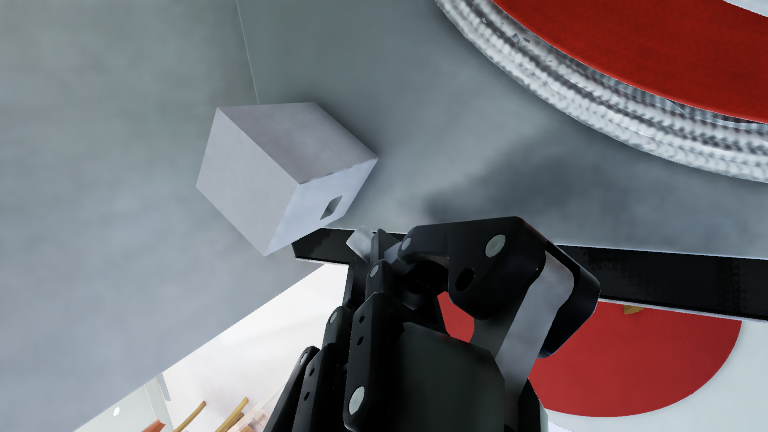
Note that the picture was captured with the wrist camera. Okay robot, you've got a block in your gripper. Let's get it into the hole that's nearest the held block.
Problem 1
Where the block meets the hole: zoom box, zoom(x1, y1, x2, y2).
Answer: zoom(290, 160, 390, 260)
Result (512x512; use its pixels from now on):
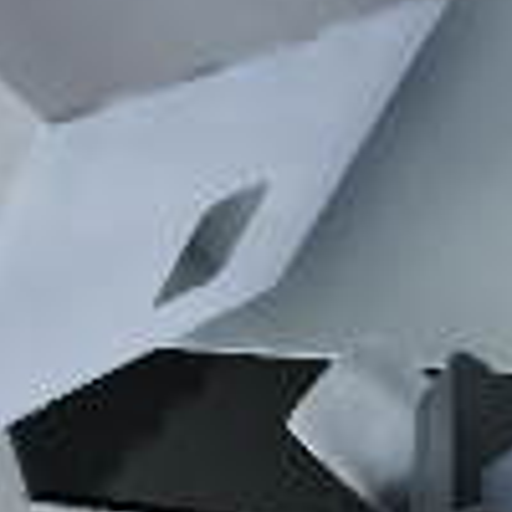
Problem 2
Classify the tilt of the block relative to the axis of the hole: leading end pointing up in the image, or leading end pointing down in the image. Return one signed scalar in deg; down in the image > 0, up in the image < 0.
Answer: 0
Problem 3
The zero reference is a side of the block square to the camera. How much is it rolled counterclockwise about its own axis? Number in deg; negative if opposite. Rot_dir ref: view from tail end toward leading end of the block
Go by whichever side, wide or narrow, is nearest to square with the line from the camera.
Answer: 22
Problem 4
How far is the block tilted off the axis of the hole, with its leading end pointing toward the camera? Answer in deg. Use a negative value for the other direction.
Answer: 1
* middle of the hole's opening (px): x=213, y=243
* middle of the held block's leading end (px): x=330, y=375
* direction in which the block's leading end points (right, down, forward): [-0.73, -0.67, 0.17]
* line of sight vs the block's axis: 79°
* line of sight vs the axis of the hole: 72°
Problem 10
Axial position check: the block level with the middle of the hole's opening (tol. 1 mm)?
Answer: no
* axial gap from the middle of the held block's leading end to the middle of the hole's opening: 19 mm
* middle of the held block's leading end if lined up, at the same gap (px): x=345, y=366
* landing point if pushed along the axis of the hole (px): x=196, y=250
